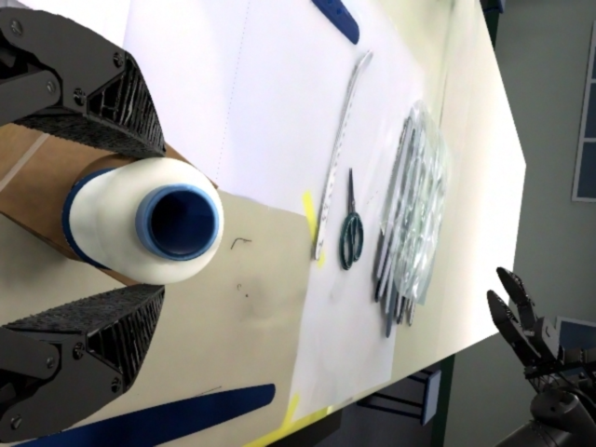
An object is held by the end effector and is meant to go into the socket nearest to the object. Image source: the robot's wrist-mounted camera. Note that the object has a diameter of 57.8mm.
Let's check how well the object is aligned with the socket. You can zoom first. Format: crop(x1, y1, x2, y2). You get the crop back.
crop(0, 30, 360, 390)
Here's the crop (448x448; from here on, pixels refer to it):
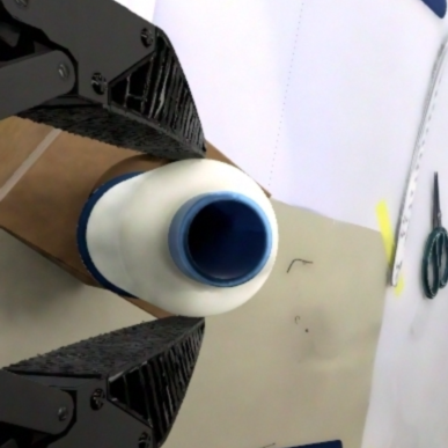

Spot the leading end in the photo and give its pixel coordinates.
(146, 235)

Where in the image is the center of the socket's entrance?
(154, 215)

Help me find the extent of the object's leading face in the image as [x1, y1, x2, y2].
[76, 172, 209, 298]

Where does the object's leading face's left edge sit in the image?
(77, 244)

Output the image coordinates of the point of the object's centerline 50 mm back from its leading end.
(174, 236)

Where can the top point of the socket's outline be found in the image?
(147, 153)

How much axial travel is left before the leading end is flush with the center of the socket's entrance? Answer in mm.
23.9 mm

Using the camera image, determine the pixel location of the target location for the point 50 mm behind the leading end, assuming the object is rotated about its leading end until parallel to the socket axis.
(170, 266)

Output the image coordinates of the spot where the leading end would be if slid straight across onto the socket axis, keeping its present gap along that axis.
(164, 226)

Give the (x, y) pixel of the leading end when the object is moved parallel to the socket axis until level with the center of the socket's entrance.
(137, 223)

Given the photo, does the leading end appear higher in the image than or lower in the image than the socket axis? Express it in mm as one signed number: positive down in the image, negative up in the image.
3.1

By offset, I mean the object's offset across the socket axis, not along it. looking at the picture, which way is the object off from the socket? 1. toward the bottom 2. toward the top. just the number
1

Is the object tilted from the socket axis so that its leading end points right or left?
left

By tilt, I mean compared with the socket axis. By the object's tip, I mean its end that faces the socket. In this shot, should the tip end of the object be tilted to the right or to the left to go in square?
It should be tilted to the right.

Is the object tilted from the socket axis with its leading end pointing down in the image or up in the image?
down

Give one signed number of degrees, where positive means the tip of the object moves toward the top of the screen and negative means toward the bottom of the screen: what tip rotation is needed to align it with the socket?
13

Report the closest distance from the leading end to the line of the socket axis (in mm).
8.8 mm
